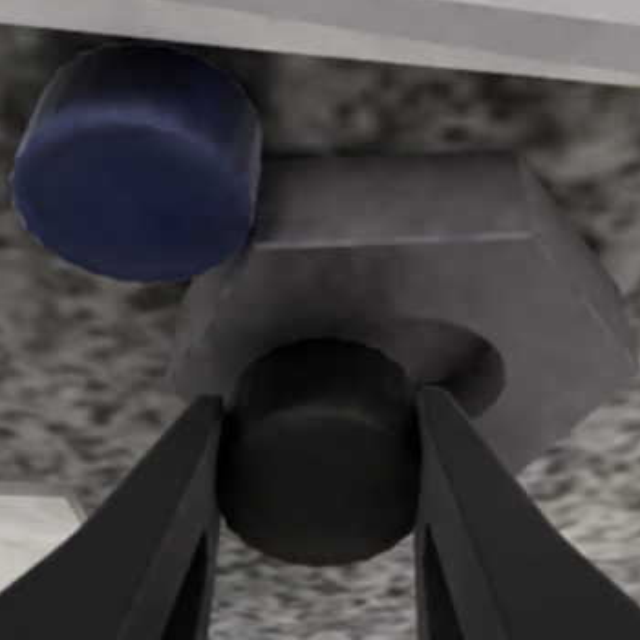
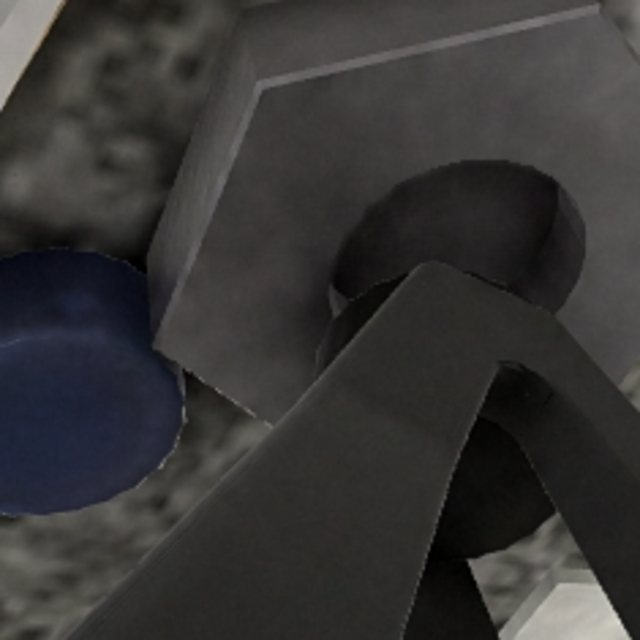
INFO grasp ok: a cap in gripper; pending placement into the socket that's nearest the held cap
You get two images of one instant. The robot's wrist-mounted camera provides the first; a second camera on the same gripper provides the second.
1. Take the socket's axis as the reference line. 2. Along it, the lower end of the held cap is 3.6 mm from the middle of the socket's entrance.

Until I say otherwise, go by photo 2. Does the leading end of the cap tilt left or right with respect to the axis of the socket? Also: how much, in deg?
Right, 10.8°
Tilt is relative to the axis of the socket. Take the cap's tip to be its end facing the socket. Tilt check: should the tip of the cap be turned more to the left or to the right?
left
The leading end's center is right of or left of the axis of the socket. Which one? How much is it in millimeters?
Left, 5.7 mm
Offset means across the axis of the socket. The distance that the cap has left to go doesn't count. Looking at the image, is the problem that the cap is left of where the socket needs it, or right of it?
It's left of it.
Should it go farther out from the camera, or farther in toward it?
Farther in toward the camera, 8.0 mm.
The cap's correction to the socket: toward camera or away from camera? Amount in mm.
Toward camera, 8.0 mm.
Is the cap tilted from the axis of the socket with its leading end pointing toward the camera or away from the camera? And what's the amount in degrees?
Away, 11.4°
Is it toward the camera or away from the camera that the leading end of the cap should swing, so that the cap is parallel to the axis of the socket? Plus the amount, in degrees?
Toward, 11.4°
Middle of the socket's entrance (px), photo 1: [399, 381]
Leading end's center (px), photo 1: [323, 412]
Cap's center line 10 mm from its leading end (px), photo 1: [321, 473]
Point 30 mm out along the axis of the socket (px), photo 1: [411, 637]
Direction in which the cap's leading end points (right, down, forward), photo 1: [0.01, -0.41, 0.91]
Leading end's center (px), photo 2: [438, 370]
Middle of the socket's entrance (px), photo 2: [460, 271]
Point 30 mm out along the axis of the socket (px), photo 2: [572, 530]
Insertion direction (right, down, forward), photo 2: [-0.24, -0.51, 0.83]
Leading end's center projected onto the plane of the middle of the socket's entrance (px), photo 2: [429, 345]
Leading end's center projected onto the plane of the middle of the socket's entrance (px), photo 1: [324, 387]
